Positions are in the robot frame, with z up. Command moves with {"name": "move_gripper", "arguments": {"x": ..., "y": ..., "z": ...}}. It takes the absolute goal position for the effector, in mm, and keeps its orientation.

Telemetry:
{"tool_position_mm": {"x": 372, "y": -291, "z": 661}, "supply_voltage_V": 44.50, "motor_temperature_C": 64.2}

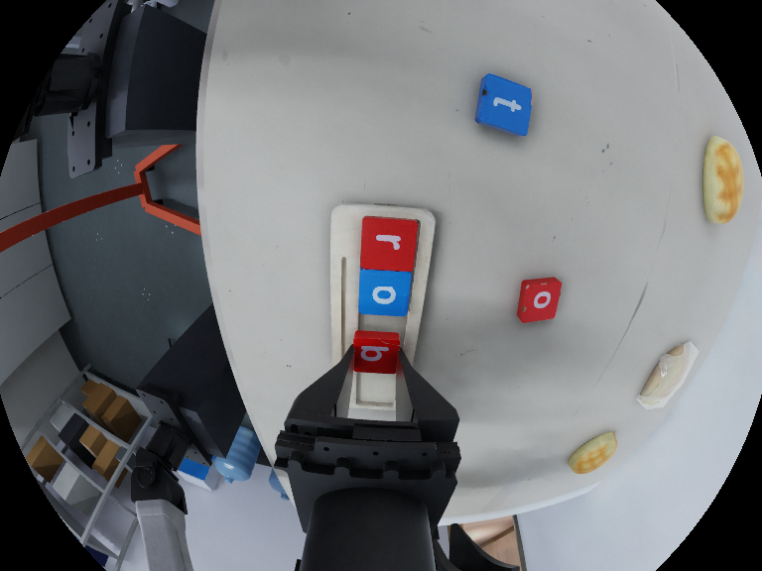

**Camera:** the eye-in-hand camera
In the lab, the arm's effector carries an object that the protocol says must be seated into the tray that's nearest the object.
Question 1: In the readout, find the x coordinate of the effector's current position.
372 mm
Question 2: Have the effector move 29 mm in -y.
{"name": "move_gripper", "arguments": {"x": 372, "y": -320, "z": 661}}
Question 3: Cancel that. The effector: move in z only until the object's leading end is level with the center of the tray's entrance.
{"name": "move_gripper", "arguments": {"x": 372, "y": -291, "z": 659}}
